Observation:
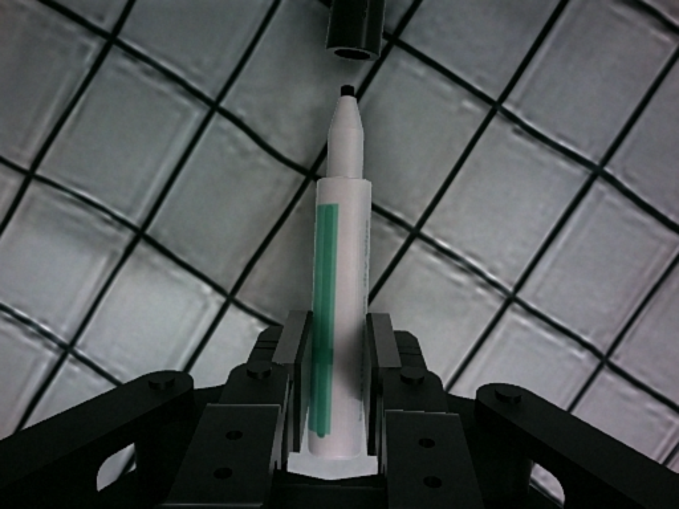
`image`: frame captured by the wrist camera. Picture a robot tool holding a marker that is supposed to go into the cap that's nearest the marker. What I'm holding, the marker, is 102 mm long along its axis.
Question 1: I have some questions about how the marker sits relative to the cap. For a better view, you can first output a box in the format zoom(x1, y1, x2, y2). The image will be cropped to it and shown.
zoom(250, 0, 450, 200)
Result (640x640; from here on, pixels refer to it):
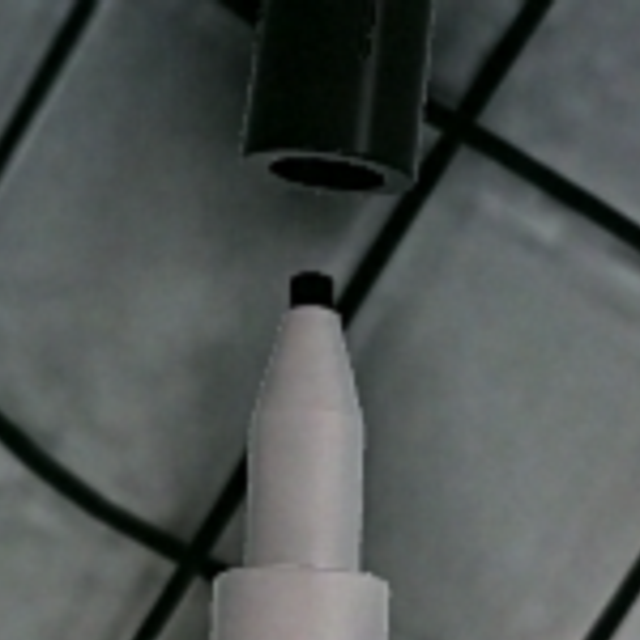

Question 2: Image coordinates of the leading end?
(312, 280)

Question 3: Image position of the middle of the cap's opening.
(327, 174)

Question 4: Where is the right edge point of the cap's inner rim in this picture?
(384, 182)

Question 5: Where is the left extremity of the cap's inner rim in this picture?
(270, 167)

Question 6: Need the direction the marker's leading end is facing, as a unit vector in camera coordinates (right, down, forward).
[0.04, -1.00, 0.06]

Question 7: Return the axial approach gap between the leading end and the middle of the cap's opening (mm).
9.6

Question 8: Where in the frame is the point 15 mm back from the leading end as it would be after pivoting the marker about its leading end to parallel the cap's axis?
(291, 450)

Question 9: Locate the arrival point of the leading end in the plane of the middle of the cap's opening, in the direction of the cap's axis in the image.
(326, 169)

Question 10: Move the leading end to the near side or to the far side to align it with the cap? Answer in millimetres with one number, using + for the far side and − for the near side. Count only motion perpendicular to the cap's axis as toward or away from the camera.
+1.9

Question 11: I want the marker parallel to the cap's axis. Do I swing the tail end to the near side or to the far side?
far side

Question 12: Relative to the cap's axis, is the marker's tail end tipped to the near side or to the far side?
near side

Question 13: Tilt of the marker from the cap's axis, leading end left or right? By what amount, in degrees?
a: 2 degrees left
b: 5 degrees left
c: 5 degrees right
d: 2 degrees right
b

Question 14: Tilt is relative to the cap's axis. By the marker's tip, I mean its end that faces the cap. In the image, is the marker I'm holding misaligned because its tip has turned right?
No
